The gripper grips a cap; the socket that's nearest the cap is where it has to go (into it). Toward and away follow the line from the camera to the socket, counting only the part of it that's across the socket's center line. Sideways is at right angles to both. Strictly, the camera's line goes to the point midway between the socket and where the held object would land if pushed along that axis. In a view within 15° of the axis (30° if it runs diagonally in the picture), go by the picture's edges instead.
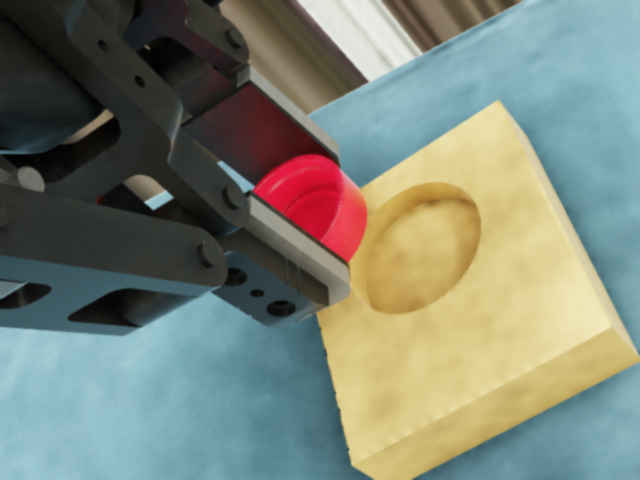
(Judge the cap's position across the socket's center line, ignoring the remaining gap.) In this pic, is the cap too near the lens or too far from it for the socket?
Too far
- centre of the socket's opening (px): (413, 246)
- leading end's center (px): (316, 236)
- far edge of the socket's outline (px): (374, 213)
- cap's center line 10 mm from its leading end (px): (291, 216)
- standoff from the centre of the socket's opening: 7.4 mm
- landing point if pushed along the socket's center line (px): (332, 250)
